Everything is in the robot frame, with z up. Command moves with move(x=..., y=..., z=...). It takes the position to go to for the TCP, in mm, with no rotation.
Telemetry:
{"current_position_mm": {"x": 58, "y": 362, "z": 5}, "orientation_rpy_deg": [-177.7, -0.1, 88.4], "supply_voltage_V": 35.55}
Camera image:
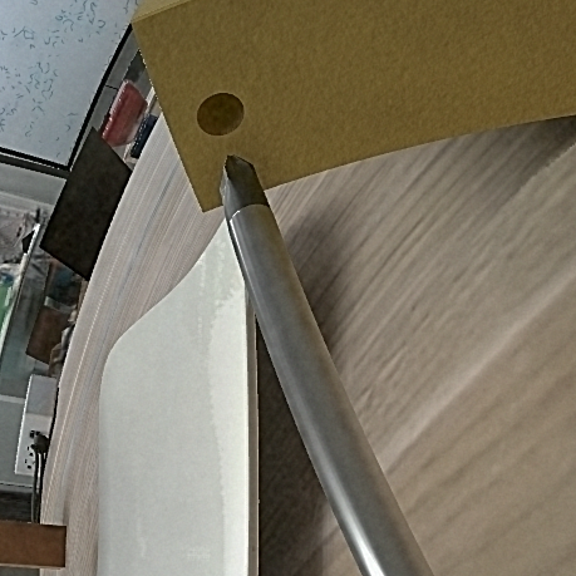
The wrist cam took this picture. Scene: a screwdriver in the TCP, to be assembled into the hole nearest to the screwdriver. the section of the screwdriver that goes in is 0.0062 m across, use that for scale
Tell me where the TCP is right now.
{"x": 58, "y": 362, "z": 5}
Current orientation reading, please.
[-177.7, -0.1, 88.4]
